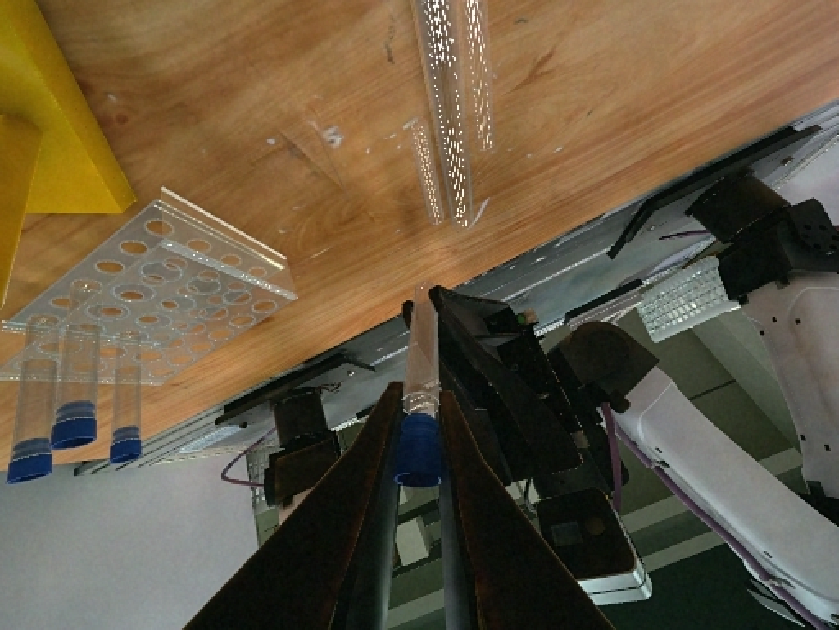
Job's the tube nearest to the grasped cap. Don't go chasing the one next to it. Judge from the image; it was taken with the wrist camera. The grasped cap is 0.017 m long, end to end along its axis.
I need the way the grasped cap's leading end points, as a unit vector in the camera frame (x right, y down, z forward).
[0.04, -0.68, 0.73]
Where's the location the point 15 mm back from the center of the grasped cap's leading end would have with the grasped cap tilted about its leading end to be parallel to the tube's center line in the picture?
(417,469)
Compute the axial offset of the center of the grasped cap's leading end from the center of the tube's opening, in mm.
4 mm
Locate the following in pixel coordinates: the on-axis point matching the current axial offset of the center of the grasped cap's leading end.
(419,415)
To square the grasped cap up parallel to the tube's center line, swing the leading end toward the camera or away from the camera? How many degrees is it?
Away, 8.6 degrees
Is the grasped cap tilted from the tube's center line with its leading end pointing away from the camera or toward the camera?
Toward
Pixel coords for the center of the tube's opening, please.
(420,405)
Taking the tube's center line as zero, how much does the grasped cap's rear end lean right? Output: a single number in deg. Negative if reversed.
0.4
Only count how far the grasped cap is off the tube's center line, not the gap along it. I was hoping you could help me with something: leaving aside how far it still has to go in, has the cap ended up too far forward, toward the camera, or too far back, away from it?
back
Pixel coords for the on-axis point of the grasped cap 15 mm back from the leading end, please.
(417,473)
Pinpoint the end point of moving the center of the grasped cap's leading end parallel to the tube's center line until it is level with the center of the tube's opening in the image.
(420,409)
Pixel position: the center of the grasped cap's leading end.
(420,420)
